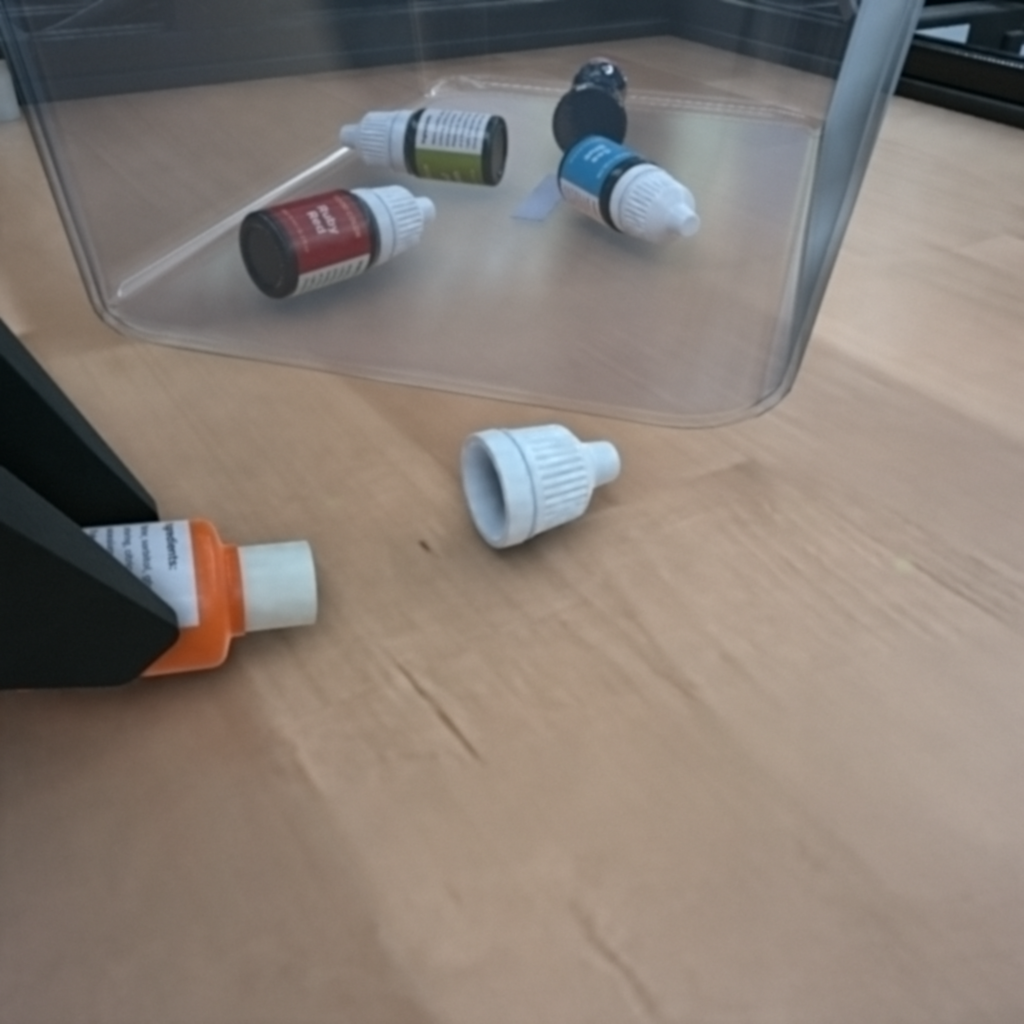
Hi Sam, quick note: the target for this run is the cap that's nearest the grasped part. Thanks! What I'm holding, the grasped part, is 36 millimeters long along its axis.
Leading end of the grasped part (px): (309, 582)
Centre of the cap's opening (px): (484, 491)
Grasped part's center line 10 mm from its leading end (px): (230, 590)
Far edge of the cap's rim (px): (467, 496)
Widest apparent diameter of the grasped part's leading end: 83 px
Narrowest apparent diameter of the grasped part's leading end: 11 px
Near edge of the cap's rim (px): (501, 486)
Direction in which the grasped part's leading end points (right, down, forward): [0.94, -0.08, 0.32]
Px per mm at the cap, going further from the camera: 2.4
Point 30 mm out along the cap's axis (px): (282, 542)
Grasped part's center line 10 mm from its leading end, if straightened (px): (233, 602)
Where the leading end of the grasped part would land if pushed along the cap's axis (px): (507, 529)
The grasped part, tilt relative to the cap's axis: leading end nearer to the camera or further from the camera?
Nearer
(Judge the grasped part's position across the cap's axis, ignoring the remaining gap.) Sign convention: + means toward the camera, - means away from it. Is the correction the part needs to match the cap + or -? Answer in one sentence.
The correction is -.
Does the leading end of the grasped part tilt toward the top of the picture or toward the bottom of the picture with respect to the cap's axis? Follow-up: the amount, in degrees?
9.0 degrees down
